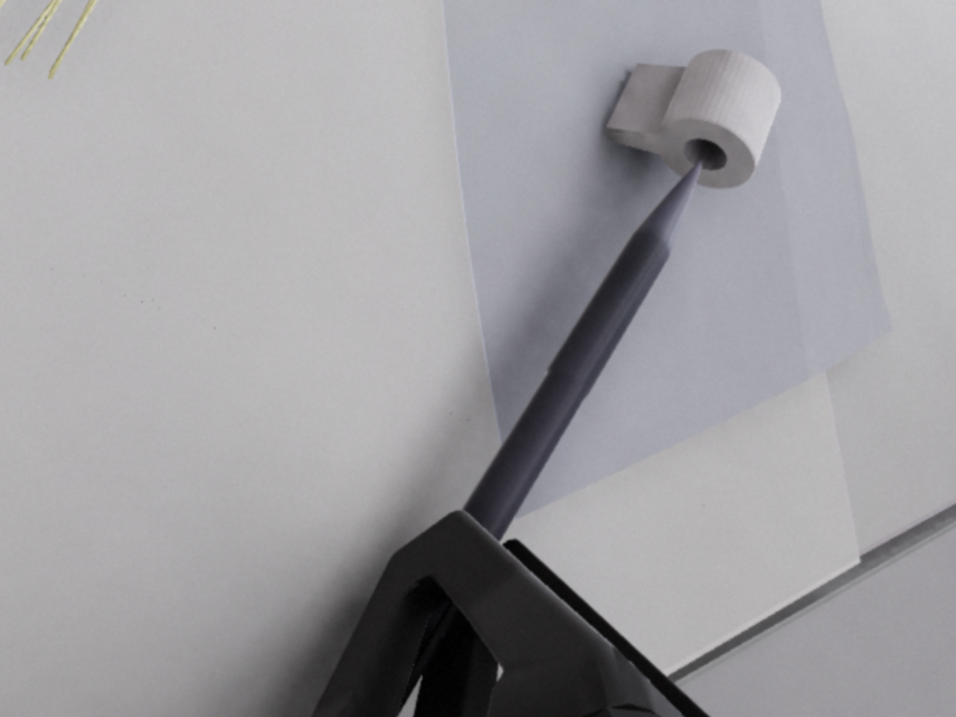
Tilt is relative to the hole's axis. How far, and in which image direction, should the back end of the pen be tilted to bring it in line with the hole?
7.0° to the right
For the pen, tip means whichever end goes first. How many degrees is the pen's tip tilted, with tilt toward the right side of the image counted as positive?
7.0°
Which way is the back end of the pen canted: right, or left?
It's canted left.
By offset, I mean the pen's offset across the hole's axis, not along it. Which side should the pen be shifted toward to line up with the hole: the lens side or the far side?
the lens side
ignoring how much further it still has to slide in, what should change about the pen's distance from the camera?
make it closer
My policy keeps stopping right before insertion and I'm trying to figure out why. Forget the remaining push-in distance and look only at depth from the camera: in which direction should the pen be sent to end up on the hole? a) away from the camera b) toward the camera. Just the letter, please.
b
